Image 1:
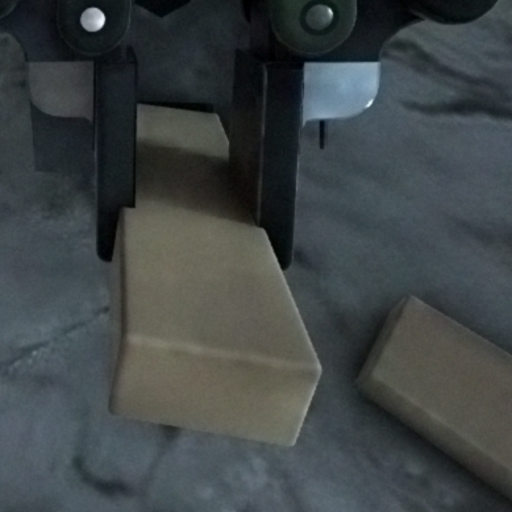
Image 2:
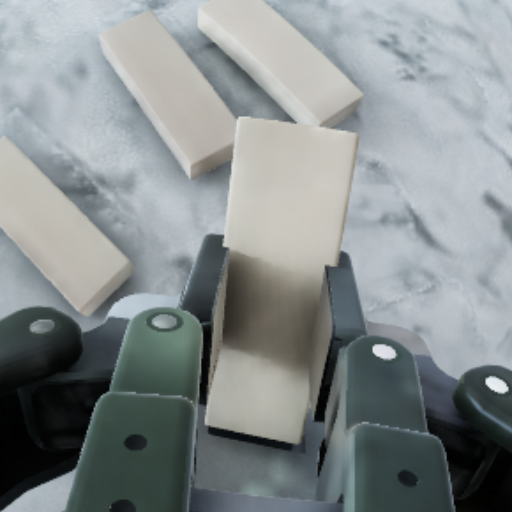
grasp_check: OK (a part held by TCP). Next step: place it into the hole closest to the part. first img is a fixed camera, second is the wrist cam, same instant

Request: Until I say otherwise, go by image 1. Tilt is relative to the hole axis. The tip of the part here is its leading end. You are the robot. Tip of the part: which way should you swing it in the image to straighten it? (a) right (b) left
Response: a
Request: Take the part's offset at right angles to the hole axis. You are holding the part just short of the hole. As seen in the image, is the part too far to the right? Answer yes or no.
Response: Yes
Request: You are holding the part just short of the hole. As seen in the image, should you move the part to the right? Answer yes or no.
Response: No
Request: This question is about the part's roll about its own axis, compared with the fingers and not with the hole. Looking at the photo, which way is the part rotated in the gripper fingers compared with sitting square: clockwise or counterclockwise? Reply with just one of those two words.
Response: clockwise
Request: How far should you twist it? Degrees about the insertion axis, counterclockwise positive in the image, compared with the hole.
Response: +9
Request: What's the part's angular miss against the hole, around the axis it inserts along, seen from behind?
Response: 9 degrees clockwise
